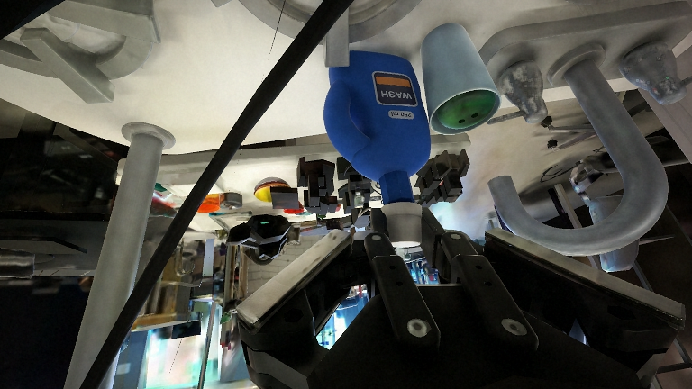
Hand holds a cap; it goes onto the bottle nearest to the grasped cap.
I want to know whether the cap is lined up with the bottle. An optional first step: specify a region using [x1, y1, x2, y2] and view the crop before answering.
[350, 170, 450, 270]
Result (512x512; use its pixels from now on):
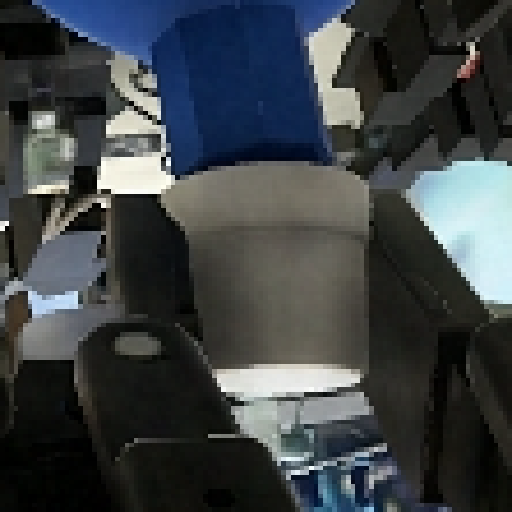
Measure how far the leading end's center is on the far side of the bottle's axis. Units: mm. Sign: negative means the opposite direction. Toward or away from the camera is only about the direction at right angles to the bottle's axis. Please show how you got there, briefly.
Leading end at (262, 194), bottle at (254, 171)
Gap along the axis ≈ 3.3 mm
Pushed straight on, it lands at (256, 169)
Its miss has a component of 1.4 px to the near side
Scale that way ≈ 2.67 px/mm
Offset = 1.4 / 2.67 = 0.5 mm
Final answer: -0.5
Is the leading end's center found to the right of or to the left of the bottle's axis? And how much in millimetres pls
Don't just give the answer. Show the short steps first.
Leading end at (262, 194), bottle at (254, 171)
Gap along the axis ≈ 3.3 mm
Pushed straight on, it lands at (256, 169)
Its miss has a component of 3.1 px right
Scale that way ≈ 8.19 px/mm
Offset = 3.1 / 8.19 = 0.4 mm
Final answer: right, 0.4 mm
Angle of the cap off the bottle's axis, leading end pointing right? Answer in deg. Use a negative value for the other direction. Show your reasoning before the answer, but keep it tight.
Leading end at (262, 194)
20 mm back along its center line: (273, 356)
If it were straight, that would be at (294, 353)
The difference has a component of 22.0 px left
At about 8.65 px/mm, that's 22.0 / 8.65 = 2.5 mm
Its rear end leans asin(2.5 / 20) = 7° that way, so its leading end points right
Final answer: +7
